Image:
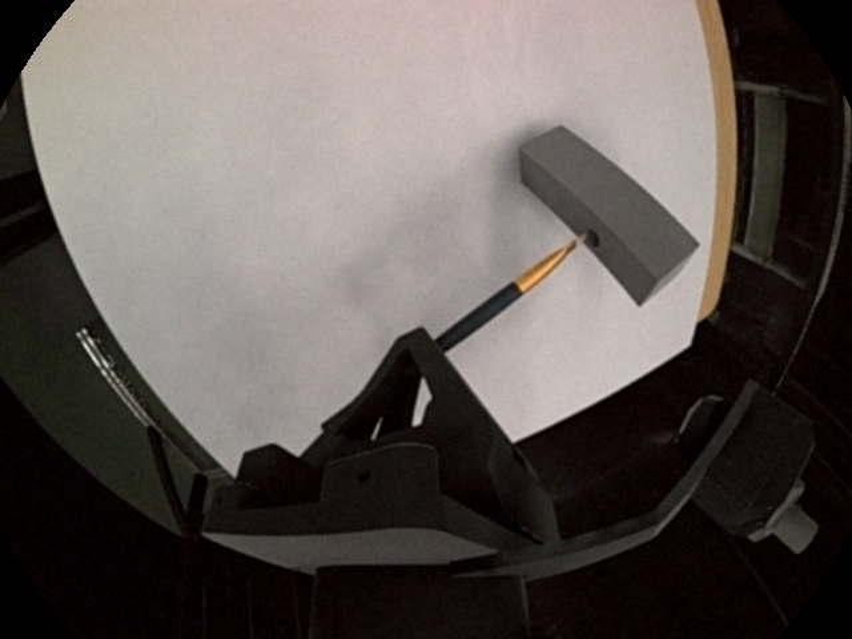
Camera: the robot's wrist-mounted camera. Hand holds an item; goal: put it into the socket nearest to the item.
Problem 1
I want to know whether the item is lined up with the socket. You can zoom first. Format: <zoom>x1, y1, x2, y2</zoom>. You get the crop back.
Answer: <zoom>500, 160, 640, 300</zoom>
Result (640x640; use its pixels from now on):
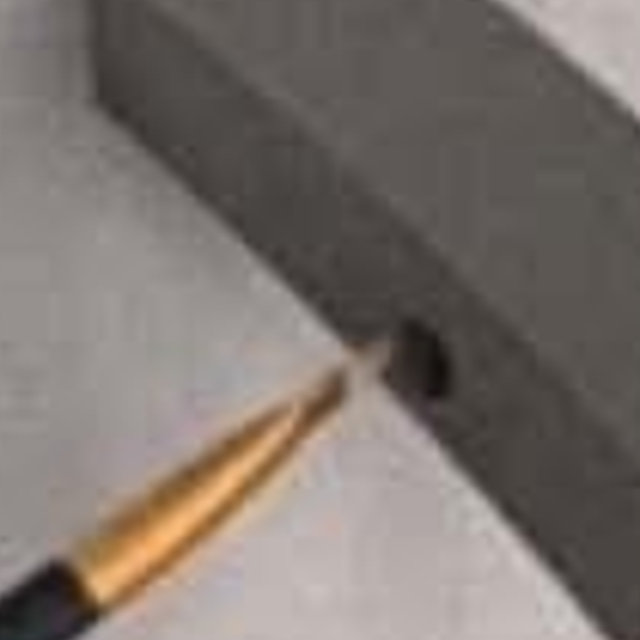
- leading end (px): (394,343)
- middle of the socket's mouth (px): (423,361)
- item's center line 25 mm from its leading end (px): (215,483)
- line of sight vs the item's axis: 62°
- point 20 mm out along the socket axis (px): (277,460)
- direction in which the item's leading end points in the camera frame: [0.80, -0.59, -0.06]
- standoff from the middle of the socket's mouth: 1.7 mm
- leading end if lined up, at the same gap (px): (412,368)
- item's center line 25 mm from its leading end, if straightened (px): (206,469)
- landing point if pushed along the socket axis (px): (406,335)

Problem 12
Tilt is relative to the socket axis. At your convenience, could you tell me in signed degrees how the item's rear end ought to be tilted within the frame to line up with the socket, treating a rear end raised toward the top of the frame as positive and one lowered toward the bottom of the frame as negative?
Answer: +4°
